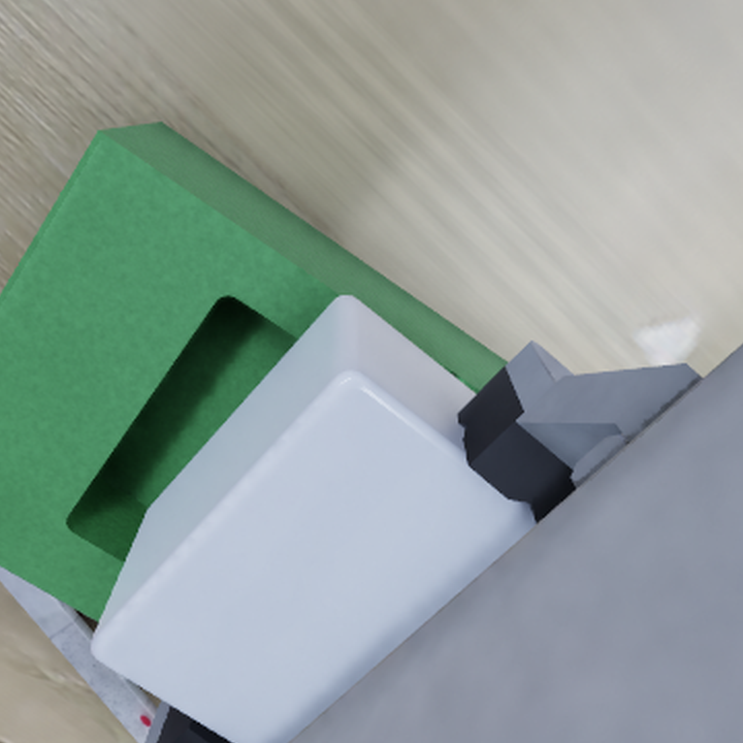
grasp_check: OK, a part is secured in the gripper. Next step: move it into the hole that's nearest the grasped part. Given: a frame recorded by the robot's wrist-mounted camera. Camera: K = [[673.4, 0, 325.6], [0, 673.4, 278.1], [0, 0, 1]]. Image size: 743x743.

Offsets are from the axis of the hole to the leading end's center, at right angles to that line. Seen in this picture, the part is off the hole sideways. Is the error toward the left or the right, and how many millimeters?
Toward the right, 16.7 mm
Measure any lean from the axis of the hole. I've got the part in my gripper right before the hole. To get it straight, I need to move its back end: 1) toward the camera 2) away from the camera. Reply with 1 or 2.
1
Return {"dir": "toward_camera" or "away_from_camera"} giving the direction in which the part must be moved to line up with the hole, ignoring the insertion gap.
{"dir": "away_from_camera"}
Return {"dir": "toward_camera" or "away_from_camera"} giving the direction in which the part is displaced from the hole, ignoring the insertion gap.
{"dir": "toward_camera"}
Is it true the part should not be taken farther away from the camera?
No
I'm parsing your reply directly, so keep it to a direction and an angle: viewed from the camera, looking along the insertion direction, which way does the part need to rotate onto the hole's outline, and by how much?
counterclockwise 4.8°
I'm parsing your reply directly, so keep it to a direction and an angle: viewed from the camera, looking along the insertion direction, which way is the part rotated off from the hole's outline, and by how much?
clockwise 4.8°
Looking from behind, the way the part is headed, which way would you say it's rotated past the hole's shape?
Clockwise.
